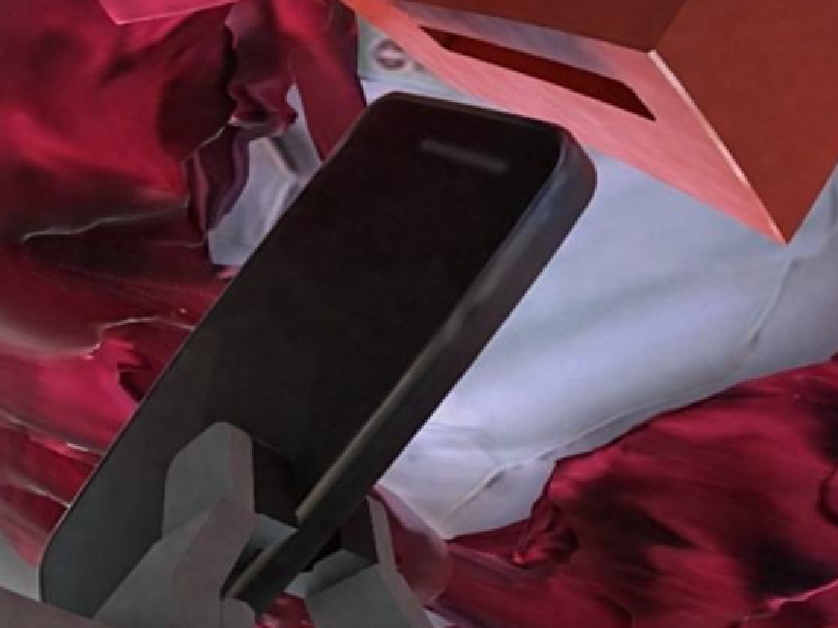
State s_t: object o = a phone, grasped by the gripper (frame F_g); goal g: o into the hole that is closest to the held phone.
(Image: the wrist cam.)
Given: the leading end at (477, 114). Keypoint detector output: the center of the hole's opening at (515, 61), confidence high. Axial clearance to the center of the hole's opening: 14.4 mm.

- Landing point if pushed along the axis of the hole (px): (515, 61)
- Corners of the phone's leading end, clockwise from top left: (389, 86), (572, 121), (599, 157), (415, 110)
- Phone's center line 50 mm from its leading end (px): (334, 302)
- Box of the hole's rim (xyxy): [414, 23, 661, 124]
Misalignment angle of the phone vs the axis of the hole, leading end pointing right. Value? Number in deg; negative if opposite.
2
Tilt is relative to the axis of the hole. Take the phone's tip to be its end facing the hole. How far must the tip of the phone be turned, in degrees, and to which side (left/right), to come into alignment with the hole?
2 degrees, left
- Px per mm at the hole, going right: 4.7
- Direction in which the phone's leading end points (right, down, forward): [0.60, -0.79, -0.07]
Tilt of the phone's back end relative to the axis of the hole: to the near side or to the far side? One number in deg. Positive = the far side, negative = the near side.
-9
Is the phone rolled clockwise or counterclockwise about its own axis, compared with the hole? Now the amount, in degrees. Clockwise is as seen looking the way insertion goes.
Counterclockwise, 1 degree
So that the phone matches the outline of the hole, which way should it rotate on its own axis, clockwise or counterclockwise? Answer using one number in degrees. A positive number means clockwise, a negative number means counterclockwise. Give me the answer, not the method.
1
